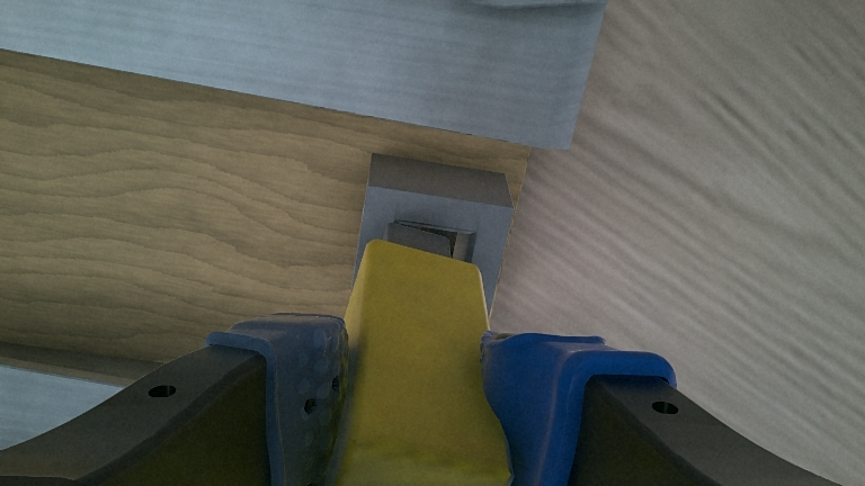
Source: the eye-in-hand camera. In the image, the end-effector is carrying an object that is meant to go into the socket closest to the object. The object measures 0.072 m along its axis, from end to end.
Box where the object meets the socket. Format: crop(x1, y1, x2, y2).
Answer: crop(280, 160, 550, 430)
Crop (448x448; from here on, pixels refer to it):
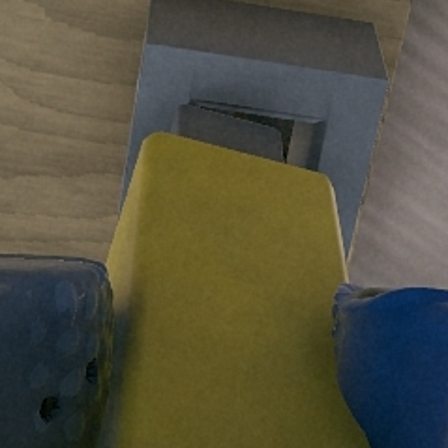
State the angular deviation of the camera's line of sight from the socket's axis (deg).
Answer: 27
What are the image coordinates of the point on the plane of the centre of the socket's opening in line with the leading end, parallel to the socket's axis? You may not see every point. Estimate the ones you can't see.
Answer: (215, 149)
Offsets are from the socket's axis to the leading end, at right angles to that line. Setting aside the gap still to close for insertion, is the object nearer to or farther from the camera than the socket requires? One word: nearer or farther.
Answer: nearer
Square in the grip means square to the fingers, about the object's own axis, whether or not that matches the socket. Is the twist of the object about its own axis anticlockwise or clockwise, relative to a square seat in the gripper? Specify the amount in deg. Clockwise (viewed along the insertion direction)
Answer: 14 deg clockwise
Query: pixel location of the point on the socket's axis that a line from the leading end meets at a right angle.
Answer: (247, 173)
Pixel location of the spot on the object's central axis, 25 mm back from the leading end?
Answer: (215, 261)
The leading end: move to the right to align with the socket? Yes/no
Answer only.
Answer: Yes
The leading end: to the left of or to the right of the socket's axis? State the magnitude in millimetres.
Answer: 3.7 mm left
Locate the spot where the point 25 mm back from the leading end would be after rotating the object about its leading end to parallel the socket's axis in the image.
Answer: (214, 261)
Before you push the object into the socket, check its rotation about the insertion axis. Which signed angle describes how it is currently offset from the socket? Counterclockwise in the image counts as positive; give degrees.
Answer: -7°
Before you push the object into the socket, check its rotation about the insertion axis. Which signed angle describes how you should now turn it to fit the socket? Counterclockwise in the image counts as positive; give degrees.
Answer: +7°
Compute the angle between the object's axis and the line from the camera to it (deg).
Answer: 26
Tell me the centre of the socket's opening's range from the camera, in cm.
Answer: 16.8 cm
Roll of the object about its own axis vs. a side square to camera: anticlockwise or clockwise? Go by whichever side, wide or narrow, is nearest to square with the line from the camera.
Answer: Clockwise
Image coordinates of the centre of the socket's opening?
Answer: (247, 170)
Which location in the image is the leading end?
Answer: (215, 151)
